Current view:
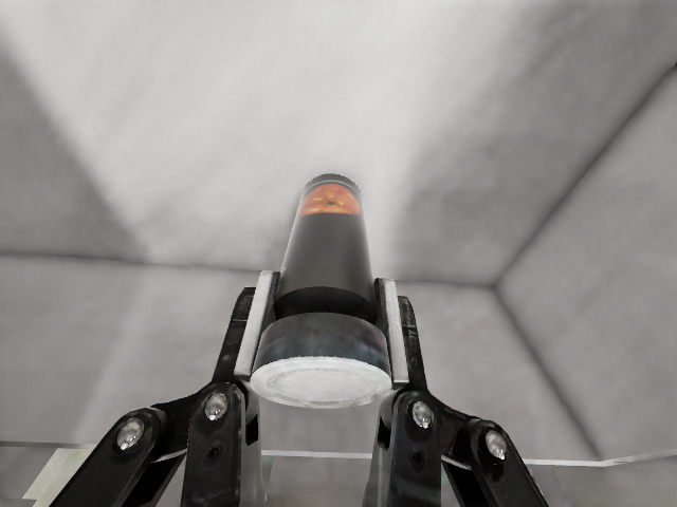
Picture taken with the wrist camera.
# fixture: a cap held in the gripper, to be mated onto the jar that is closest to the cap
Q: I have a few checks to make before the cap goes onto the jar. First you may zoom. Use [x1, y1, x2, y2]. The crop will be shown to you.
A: [230, 200, 440, 410]
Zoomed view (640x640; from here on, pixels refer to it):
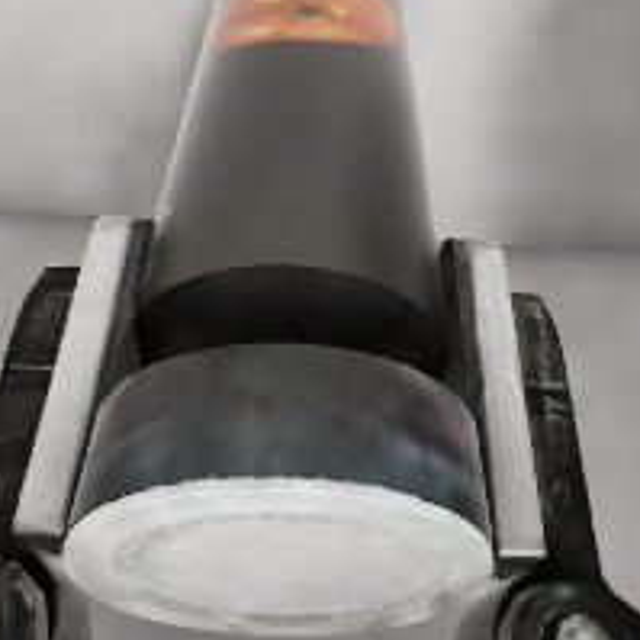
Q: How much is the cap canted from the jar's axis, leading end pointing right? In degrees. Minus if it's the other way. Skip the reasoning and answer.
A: -1
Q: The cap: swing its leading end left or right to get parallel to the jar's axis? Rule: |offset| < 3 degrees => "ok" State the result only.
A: ok
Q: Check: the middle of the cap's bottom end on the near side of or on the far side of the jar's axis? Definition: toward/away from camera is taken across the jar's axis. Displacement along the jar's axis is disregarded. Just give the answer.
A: near side
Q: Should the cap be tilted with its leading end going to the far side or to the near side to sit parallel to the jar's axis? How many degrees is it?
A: far side, 1 degree
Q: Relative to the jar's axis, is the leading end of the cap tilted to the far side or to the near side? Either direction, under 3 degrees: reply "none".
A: none
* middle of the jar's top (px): (286, 371)
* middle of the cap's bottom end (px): (287, 446)
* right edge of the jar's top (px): (450, 380)
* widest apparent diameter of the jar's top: 331 px
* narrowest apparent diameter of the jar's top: 184 px
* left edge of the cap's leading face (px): (97, 439)
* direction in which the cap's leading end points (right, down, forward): [0.00, -0.68, 0.73]
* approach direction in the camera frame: [0.02, -0.67, 0.74]
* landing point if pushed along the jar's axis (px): (293, 356)
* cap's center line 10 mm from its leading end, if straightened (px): (280, 546)
